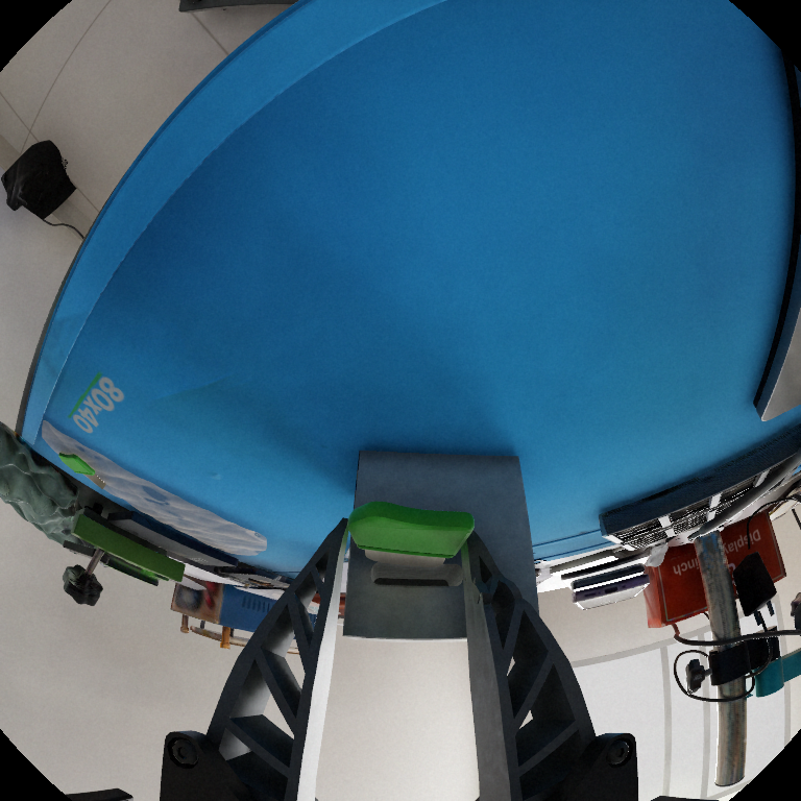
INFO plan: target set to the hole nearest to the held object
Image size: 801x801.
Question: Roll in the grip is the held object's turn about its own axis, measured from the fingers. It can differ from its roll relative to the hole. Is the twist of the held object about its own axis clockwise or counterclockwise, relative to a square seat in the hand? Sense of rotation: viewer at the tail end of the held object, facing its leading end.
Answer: Clockwise
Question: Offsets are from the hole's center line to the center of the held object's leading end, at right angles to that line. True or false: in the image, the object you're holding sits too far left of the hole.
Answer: True
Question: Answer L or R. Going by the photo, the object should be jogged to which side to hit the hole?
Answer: R
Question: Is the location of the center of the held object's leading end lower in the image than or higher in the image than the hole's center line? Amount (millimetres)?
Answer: Higher, 3 mm
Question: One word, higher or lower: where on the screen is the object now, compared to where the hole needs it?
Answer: higher
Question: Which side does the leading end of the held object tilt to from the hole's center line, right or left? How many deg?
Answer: Right, 2°
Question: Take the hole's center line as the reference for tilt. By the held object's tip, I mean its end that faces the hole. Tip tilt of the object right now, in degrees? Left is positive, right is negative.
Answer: -2°
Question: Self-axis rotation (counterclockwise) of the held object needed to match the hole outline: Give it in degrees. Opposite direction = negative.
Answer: +5
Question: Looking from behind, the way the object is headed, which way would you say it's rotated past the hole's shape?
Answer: Clockwise.
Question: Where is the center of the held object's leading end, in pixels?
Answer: (403, 564)
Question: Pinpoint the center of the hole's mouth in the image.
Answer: (417, 574)
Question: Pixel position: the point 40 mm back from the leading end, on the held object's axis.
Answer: (408, 525)
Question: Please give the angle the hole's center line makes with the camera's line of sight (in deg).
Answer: 13°
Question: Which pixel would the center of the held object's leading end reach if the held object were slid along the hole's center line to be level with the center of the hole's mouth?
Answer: (403, 565)
